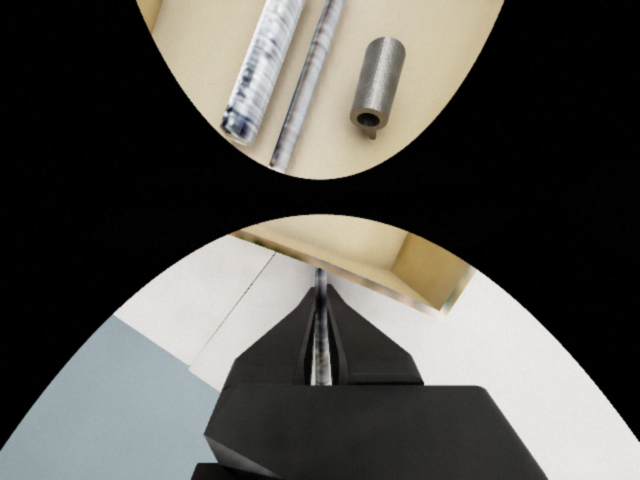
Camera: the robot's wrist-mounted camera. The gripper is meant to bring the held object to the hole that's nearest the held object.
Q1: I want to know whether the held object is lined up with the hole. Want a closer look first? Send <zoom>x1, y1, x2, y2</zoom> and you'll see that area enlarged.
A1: <zoom>200, 60, 490, 350</zoom>
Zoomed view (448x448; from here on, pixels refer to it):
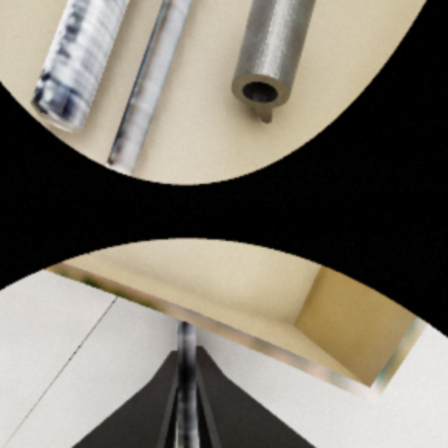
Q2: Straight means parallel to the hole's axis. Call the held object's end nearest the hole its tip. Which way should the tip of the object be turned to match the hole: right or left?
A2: Right
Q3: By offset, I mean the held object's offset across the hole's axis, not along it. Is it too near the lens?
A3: No
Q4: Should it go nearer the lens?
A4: Yes
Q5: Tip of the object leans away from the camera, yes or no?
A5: Yes
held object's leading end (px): (186, 320)
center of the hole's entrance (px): (259, 92)
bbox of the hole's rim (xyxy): [241, 81, 277, 102]
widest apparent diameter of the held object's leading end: 18 px
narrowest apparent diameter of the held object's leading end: 3 px
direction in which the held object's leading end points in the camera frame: [-0.02, -1.00, -0.02]
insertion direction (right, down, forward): [0.24, -0.97, -0.09]
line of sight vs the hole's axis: 62°
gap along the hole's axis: 95.9 mm
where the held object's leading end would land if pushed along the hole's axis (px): (242, 98)
